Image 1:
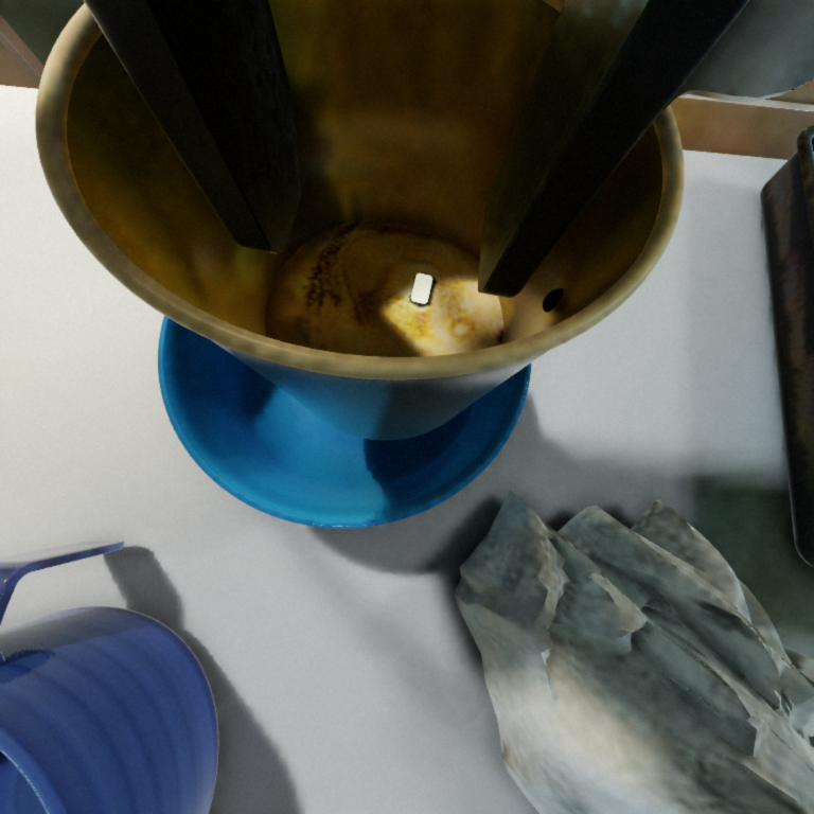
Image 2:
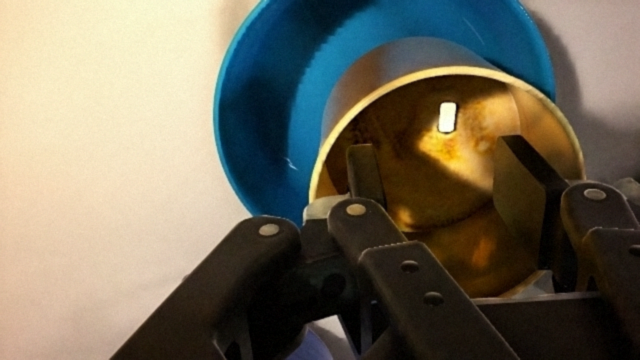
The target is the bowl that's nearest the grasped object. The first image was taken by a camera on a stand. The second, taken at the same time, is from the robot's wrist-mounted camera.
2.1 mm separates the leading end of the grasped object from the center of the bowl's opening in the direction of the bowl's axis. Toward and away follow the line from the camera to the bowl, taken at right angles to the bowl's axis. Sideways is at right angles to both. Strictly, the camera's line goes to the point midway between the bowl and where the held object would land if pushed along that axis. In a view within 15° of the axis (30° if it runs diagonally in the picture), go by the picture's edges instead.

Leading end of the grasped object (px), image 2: (414, 132)
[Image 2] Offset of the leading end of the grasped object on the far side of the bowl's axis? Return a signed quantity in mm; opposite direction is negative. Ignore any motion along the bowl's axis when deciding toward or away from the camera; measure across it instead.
4
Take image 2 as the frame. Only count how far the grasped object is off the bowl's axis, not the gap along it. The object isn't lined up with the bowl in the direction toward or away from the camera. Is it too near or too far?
Too far
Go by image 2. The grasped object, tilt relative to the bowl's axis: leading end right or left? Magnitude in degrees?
Left, 0.5°
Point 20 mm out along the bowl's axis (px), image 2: (389, 151)
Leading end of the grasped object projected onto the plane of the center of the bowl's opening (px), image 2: (414, 130)
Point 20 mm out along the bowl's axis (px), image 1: (345, 290)
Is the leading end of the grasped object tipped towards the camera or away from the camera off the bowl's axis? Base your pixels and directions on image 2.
Away
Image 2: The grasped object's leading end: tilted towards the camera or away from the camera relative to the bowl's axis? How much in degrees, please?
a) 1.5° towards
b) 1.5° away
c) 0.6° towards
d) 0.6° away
b
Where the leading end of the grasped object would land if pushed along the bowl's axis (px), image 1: (387, 340)
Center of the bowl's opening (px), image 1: (355, 331)
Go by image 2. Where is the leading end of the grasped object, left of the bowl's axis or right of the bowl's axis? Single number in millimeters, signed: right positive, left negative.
10
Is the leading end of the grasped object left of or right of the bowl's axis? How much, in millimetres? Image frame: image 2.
Right, 10 mm
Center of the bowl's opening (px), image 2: (383, 128)
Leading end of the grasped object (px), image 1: (387, 336)
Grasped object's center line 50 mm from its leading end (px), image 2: (442, 197)
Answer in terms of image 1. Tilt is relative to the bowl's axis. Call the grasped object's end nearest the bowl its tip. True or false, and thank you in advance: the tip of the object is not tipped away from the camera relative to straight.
True
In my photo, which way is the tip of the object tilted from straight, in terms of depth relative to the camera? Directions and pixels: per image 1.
Toward the camera
